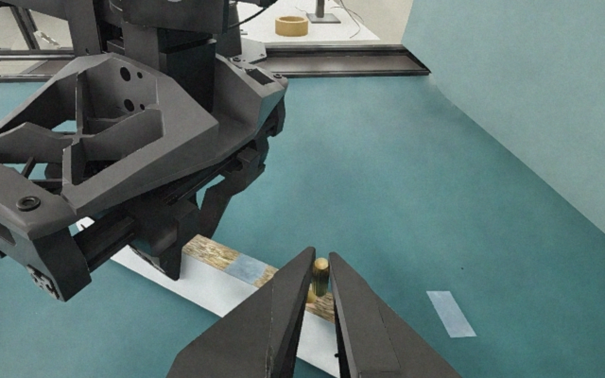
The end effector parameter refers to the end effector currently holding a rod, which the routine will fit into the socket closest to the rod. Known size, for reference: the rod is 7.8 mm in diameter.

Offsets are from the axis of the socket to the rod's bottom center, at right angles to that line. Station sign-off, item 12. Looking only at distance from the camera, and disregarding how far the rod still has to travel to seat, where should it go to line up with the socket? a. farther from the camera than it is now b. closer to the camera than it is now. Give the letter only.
a

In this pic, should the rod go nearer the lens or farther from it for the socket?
Farther

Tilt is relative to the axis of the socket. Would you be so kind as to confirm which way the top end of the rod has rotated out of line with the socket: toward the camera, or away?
Toward

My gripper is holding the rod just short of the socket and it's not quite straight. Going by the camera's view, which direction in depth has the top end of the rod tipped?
Toward the camera

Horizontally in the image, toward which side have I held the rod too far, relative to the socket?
The right.

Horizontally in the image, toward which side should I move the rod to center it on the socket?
The left.

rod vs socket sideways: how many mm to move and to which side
5.2 mm, left
